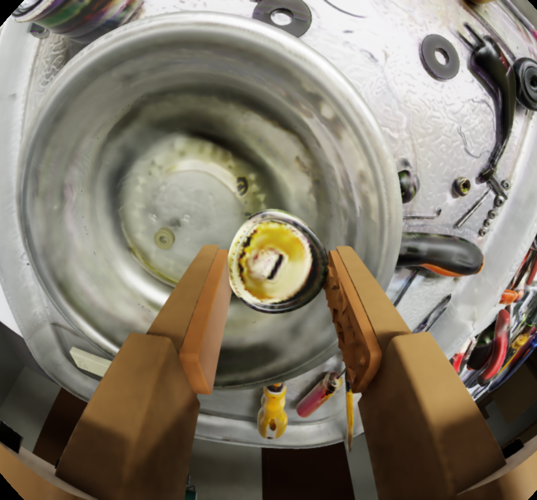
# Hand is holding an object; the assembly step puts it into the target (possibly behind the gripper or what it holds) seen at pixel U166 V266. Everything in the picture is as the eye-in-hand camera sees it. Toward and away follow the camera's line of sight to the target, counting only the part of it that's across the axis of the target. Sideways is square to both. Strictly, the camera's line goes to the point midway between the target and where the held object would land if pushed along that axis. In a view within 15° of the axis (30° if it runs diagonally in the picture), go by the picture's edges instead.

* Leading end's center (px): (274, 260)
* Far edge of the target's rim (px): (154, 372)
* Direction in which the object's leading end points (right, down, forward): [-0.02, -0.34, 0.94]
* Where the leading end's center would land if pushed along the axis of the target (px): (274, 254)
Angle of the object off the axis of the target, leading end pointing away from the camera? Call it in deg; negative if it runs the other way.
7
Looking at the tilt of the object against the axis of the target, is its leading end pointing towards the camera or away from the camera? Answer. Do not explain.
Away
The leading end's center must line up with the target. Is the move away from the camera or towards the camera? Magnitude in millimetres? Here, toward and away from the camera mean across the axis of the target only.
Away, 15 mm
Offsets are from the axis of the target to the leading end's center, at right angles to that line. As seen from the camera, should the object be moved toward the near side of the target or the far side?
far
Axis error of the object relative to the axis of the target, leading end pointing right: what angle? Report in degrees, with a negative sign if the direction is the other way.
4
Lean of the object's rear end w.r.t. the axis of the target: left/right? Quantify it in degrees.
Left, 4°
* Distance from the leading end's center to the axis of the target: 32 mm
